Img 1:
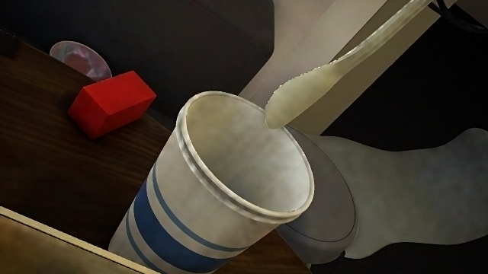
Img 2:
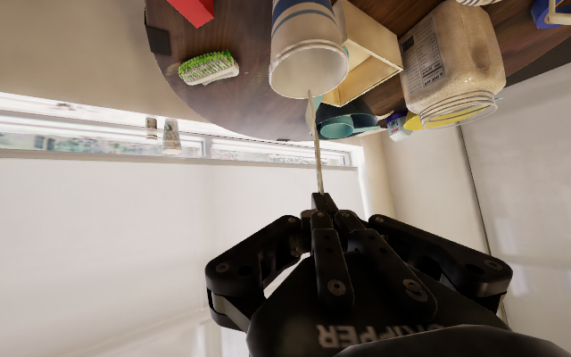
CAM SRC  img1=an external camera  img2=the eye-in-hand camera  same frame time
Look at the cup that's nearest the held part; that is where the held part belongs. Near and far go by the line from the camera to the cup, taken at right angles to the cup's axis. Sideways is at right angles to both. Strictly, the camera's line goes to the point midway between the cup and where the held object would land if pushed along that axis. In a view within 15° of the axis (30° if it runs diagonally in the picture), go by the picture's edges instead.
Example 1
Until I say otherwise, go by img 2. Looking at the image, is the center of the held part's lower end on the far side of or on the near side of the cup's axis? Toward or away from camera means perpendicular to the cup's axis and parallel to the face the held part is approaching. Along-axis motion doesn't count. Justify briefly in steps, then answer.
Img 2: leading end at (310, 95), cup at (307, 77)
Img 1: leading end at (268, 127), cup at (251, 149)
Let g be the gap along the axis, d the offset away from img 2's camera, and s the offset to the right in img 2
s ≈ 0.2 mm
In img 2 it looks 18.4 mm out along the axis: 0.83 g + 0.56 d = 18.4
In img 1 it looks 14.5 mm out along the axis: 0.84 g - 0.5 d - 0.19 s = 14.5
Solving: g = 19.6 mm, d = 3.8 mm
=> Far side
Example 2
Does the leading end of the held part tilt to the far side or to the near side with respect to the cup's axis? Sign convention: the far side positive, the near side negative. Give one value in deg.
22
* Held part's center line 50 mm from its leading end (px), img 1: (343, 66)
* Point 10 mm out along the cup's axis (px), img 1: (262, 137)
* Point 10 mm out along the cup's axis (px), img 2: (308, 85)
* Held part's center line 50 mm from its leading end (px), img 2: (314, 129)
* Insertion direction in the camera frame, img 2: [-0.09, -0.99, 0.14]
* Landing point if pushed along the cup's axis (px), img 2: (308, 79)
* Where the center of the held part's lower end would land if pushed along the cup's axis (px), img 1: (247, 150)
